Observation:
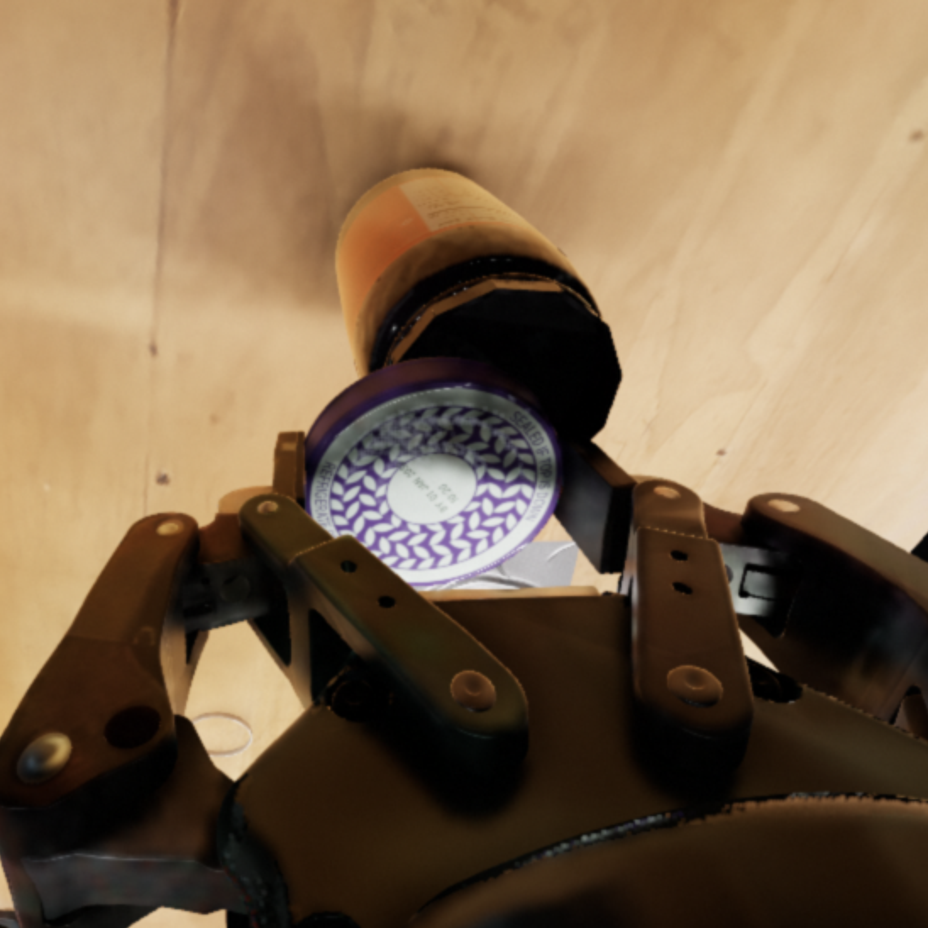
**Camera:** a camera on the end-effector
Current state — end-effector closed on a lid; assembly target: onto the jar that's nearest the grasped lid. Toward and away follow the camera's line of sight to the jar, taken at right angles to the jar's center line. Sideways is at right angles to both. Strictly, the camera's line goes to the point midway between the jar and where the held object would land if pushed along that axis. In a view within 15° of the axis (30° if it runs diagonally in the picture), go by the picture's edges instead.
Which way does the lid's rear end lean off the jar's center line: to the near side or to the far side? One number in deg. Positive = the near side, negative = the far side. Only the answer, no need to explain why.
-1

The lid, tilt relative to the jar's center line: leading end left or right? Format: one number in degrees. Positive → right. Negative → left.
-1

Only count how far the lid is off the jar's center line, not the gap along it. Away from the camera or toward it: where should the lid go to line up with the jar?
Toward it
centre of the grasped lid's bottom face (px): (424, 469)
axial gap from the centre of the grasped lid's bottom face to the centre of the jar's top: 7 mm
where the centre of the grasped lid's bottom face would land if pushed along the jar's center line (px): (420, 454)
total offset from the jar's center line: 27 mm
